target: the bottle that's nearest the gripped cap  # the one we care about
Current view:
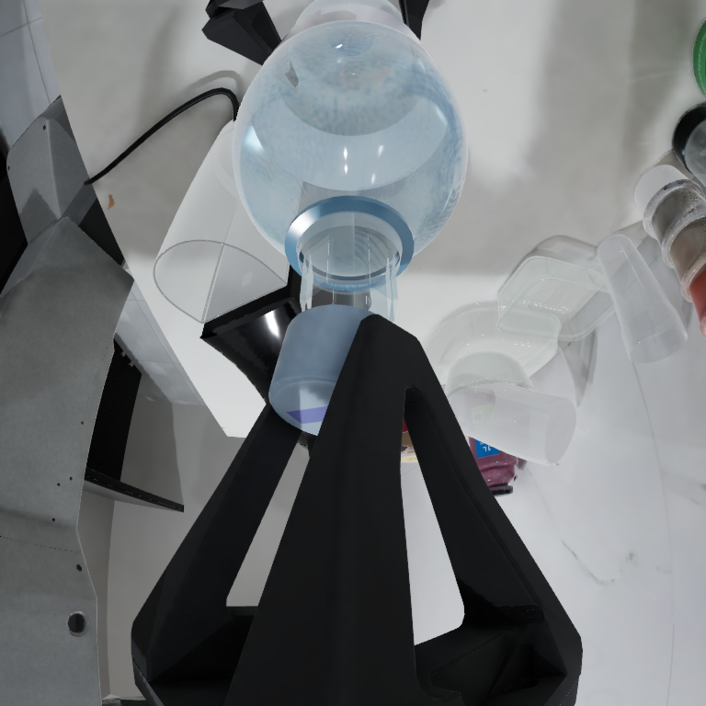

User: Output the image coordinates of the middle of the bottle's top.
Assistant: (348, 310)
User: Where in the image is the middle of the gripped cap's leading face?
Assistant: (345, 348)
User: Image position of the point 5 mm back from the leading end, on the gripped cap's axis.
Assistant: (342, 365)
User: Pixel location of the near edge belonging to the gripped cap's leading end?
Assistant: (347, 305)
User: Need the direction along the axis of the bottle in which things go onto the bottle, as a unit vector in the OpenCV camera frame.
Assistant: [0.00, -0.87, 0.49]
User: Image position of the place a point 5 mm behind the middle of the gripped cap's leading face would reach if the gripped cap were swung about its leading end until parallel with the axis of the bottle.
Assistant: (345, 367)
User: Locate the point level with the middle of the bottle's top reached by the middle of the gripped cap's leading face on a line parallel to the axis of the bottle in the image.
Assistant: (346, 327)
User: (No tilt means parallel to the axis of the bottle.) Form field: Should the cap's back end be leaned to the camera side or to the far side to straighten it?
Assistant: The back end should be leaned 8° to the far side.
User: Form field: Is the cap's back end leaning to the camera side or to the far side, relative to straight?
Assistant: The back end leans 8° to the camera side.
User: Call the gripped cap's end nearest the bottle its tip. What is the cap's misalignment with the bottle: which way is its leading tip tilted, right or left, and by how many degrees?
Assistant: Right, 9 degrees
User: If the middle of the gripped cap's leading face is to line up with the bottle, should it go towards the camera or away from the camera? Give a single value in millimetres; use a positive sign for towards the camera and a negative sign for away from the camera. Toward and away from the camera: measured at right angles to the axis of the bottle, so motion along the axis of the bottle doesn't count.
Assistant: 7.1
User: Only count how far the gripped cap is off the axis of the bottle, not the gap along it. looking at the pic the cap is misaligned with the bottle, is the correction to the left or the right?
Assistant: to the right
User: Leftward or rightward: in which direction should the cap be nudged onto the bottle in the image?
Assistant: Rightward
